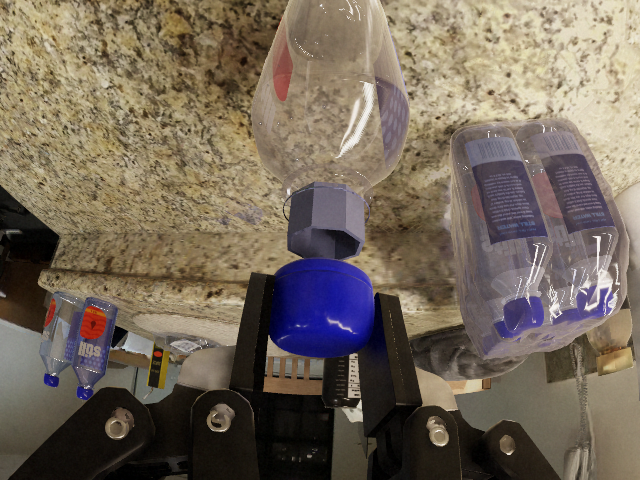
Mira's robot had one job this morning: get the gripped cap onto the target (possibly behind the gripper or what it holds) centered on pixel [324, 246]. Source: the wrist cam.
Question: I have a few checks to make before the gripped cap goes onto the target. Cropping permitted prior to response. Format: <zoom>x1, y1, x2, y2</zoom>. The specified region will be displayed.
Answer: <zoom>210, 190, 440, 420</zoom>
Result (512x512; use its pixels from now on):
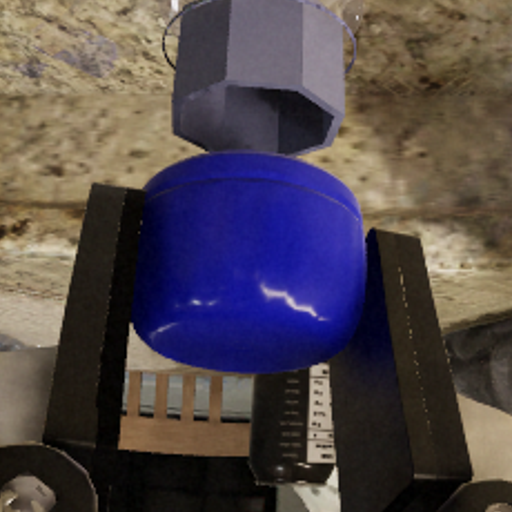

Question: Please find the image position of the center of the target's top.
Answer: (255, 125)

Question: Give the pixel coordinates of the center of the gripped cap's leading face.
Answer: (248, 208)

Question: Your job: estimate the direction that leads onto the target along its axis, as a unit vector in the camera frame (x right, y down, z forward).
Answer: [0.05, -0.88, 0.48]

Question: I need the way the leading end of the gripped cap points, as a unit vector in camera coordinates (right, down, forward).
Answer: [0.05, -0.80, 0.60]

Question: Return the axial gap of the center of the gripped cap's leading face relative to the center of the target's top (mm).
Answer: 13.1 mm

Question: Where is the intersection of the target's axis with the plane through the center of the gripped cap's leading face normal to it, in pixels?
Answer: (250, 208)

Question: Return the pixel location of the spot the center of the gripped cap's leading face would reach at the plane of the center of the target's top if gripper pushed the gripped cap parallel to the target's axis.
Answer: (253, 124)

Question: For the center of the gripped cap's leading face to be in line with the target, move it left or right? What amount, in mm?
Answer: Right, 0.3 mm

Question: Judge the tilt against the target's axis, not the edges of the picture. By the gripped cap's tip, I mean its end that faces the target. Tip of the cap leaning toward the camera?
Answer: No

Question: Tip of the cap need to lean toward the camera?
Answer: Yes

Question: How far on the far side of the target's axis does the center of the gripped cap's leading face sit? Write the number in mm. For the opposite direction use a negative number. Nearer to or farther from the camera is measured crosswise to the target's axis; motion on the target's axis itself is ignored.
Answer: -0.1
